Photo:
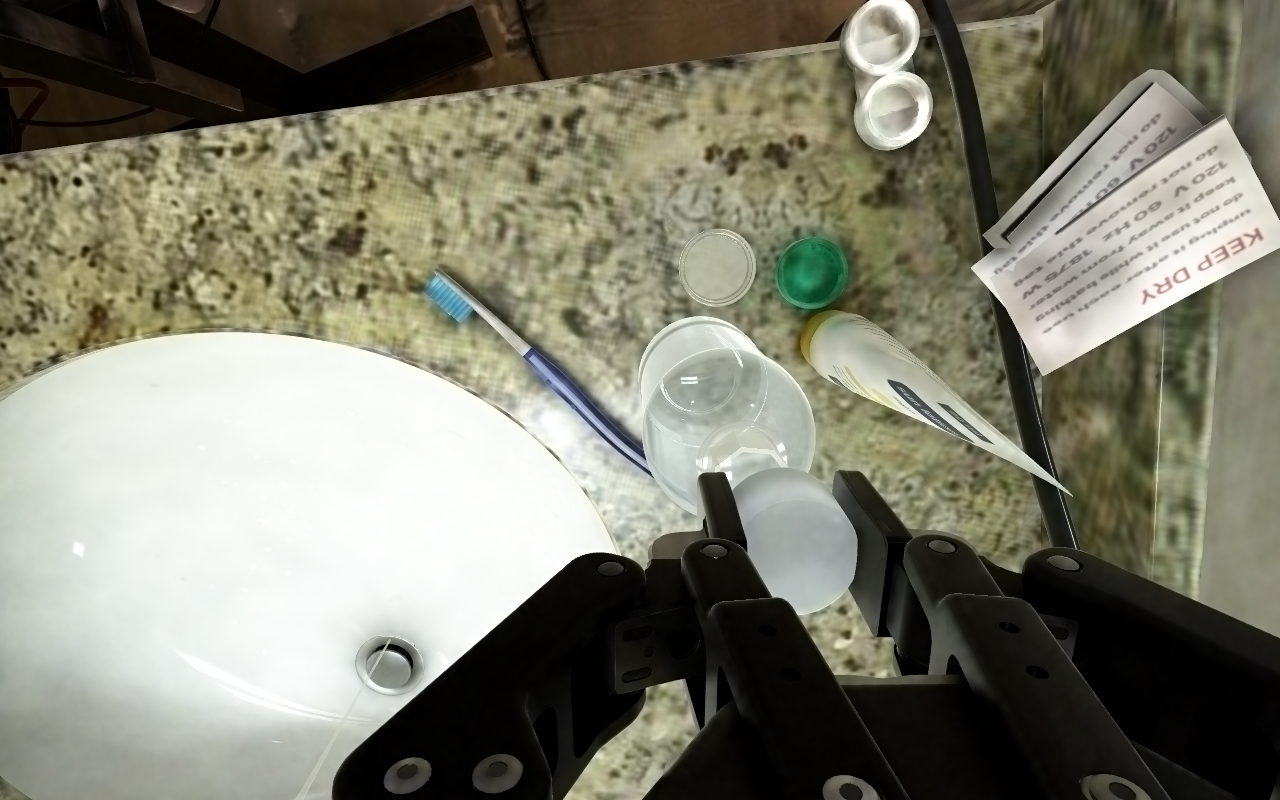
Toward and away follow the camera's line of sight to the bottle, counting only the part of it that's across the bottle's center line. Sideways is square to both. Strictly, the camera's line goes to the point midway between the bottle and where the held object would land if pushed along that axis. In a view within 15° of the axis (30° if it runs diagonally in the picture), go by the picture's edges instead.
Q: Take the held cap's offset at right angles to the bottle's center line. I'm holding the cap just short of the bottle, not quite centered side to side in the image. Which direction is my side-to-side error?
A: Rightward.
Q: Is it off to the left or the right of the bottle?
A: right
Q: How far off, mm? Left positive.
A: -2.1 mm
